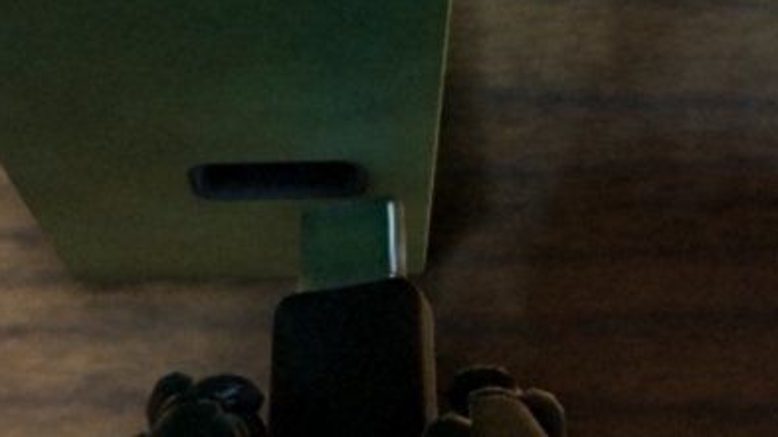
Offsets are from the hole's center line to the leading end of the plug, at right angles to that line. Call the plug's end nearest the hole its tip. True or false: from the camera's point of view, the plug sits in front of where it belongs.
True
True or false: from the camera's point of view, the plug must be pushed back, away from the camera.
True
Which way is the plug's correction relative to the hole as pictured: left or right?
Left
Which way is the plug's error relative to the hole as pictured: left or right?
Right
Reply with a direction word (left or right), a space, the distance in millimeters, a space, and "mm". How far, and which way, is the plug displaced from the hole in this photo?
right 6 mm
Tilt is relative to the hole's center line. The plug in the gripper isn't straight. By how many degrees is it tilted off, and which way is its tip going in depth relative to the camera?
10°, tip away from the camera
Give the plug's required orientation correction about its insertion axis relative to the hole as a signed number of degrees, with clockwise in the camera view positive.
17°
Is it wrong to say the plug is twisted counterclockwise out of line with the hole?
No
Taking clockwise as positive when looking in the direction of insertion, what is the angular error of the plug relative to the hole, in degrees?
-17°
